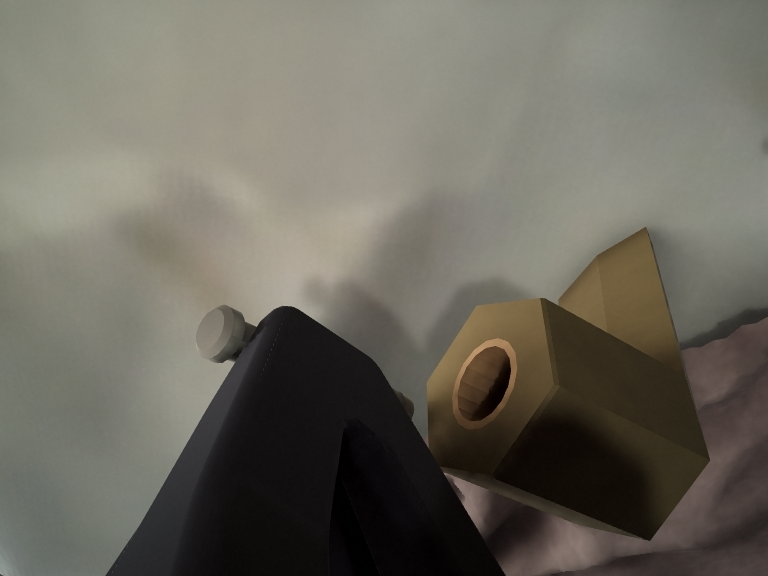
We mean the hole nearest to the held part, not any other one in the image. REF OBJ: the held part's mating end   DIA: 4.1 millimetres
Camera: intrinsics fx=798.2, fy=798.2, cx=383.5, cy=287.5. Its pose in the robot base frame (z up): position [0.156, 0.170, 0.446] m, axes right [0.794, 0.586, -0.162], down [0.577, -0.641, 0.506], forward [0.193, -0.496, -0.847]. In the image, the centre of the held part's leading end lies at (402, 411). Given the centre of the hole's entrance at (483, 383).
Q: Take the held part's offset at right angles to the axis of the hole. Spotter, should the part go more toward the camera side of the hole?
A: Yes
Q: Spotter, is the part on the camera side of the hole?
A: No
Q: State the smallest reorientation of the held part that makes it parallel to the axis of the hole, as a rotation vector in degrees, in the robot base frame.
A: [3, -12, 11]
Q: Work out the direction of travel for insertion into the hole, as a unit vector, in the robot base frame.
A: [0.96, 0.00, -0.29]
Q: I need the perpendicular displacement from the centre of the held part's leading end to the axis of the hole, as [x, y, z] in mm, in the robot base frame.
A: [0.7, 11.0, 2.4]
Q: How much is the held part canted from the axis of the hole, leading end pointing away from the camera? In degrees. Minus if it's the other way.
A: 16.5
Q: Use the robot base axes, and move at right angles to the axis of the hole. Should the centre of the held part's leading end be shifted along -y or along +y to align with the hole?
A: +y
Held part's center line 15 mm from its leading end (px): (315, 374)
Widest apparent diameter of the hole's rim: 80 px
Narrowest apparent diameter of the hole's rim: 46 px
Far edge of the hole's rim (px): (462, 375)
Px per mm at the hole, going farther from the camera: 5.1
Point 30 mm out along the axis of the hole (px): (250, 274)
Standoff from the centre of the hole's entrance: 2.9 mm
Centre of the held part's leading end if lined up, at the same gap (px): (463, 374)
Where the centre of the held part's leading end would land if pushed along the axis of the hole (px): (421, 419)
